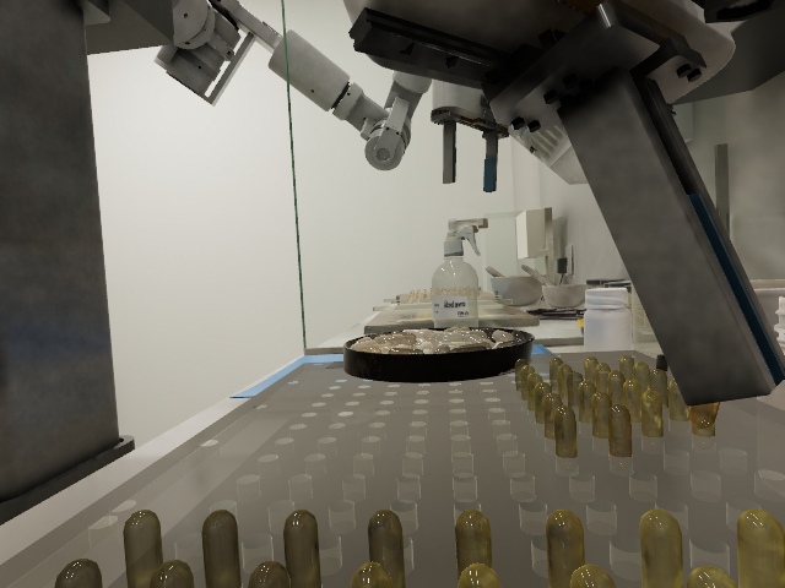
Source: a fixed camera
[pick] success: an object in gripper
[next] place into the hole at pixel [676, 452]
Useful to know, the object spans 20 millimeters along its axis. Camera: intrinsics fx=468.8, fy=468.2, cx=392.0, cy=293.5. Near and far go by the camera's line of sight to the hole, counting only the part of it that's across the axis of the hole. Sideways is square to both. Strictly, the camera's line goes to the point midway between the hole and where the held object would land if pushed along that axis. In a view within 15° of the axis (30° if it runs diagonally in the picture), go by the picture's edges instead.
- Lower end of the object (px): (699, 427)
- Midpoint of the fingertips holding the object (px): (738, 387)
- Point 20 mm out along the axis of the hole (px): (673, 384)
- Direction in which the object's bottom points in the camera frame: [-0.08, 0.97, 0.24]
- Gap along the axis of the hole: 0.8 cm
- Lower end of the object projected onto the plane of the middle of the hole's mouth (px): (700, 456)
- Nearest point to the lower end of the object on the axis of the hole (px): (675, 424)
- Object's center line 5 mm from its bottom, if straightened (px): (698, 409)
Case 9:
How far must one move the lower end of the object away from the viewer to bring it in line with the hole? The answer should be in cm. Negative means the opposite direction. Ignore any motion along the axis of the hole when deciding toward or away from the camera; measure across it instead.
+0.1
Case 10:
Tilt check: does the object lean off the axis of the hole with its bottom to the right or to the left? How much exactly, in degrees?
Left, 13 degrees
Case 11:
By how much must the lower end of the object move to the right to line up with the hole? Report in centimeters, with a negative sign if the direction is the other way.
-0.6
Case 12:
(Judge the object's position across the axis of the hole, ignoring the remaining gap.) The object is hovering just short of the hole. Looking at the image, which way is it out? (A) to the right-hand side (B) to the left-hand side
A
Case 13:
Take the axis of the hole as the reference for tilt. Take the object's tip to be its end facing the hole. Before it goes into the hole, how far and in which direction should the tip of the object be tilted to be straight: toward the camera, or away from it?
6° toward the camera
